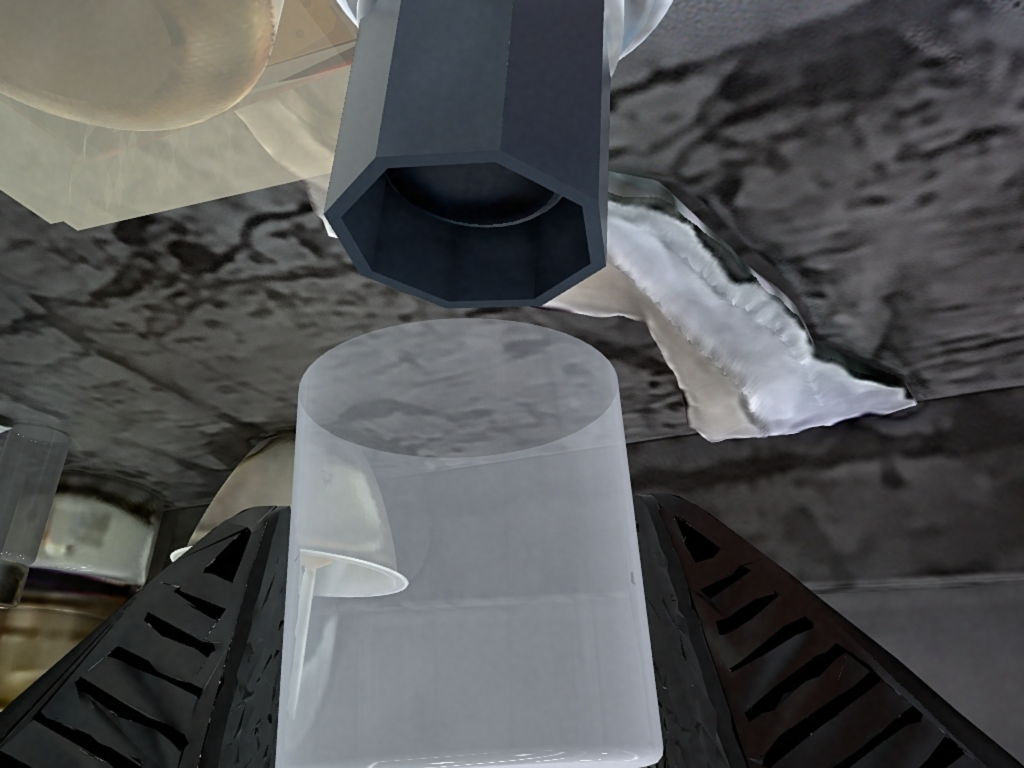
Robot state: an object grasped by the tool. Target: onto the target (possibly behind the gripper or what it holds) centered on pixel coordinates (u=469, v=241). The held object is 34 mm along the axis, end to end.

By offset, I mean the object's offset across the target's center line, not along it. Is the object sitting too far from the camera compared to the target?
Yes
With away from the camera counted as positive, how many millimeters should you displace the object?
-12.7 mm
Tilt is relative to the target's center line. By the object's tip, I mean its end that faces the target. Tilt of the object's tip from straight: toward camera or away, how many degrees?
Away, 2.7°
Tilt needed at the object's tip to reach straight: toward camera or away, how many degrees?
Toward, 2.7°
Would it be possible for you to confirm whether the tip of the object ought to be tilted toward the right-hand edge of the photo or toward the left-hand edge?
It ought to be tilted toward the right-hand edge.
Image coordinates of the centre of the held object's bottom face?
(460, 399)
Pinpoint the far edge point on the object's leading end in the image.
(455, 457)
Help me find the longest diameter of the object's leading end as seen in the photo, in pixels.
318 px
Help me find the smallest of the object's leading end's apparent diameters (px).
139 px
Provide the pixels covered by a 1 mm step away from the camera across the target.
6.2
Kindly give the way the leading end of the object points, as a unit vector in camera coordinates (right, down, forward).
[-0.06, -0.89, 0.44]
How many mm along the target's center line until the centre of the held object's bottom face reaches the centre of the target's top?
10.3 mm
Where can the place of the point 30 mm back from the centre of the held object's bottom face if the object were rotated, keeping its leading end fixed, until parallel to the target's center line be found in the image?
(428, 722)
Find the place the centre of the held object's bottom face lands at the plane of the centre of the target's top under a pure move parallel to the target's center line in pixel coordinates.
(469, 309)
